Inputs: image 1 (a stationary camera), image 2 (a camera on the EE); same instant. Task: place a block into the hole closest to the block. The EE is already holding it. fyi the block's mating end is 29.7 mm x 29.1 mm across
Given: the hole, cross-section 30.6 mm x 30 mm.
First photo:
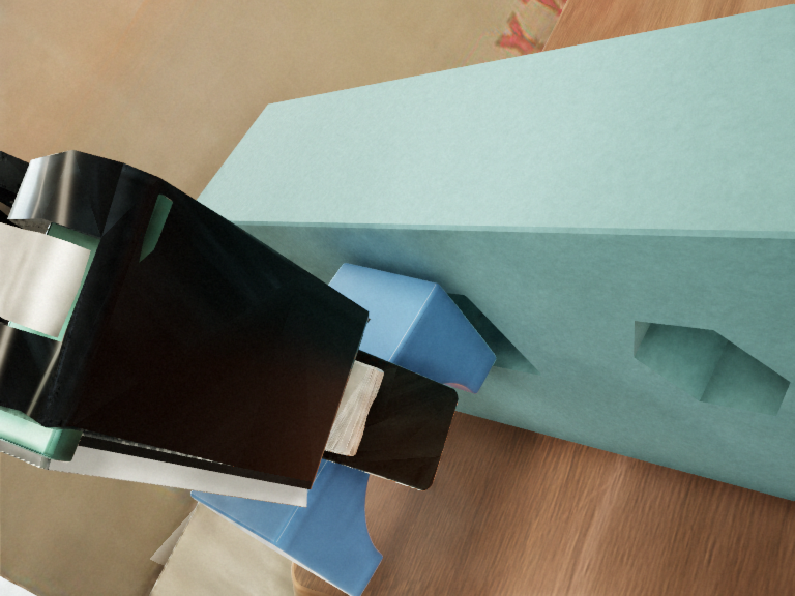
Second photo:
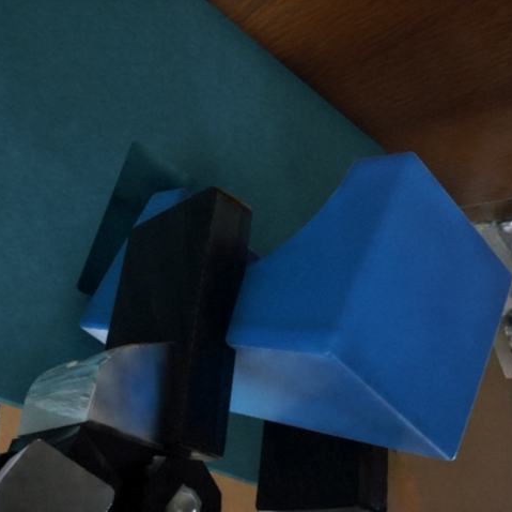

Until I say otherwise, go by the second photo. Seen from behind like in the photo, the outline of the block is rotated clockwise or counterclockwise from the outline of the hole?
clockwise
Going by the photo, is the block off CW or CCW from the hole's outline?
It's off 10° CW.
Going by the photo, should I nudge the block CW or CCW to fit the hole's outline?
Nudge it 10° CCW.
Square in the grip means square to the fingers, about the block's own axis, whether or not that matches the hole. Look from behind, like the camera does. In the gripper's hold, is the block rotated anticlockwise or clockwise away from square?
It's rotated clockwise by 11 degrees.
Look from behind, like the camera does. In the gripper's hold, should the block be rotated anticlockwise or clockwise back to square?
It should be rotated anticlockwise by 11 degrees.
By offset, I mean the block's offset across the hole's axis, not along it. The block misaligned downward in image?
Yes
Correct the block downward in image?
No
